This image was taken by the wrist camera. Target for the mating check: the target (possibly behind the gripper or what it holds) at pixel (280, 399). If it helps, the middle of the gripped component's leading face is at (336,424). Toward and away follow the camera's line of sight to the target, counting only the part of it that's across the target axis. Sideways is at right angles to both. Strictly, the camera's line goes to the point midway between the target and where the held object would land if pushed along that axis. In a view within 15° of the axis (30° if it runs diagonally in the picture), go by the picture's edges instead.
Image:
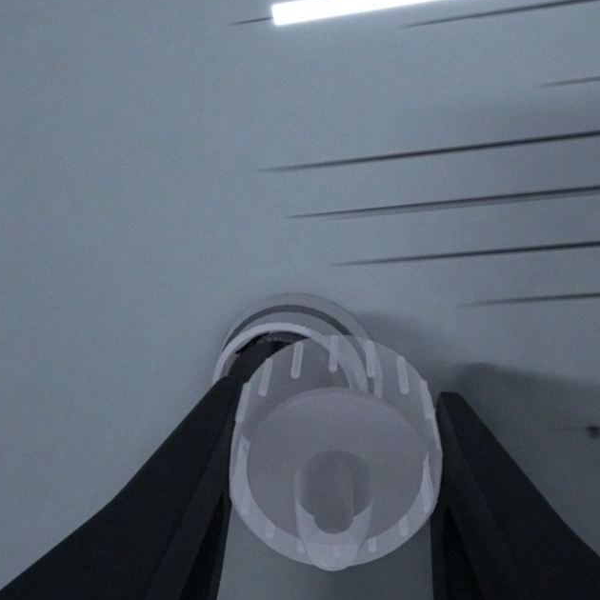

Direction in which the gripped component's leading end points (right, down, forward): [-0.01, -0.23, 0.97]
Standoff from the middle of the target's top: 5.5 mm
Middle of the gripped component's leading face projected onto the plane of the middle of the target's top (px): (344,407)
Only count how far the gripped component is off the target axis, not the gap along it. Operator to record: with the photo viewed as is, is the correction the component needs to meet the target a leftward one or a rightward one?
Leftward
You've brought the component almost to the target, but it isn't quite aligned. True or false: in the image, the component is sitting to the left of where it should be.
False
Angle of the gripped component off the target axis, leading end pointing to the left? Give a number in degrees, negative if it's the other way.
15
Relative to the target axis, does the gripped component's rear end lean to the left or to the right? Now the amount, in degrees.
Right, 15°
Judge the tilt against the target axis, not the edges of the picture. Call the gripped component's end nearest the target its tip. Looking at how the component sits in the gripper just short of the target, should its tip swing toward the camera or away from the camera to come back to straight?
Its tip should swing 2° away from the camera.
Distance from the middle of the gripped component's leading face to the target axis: 10.6 mm
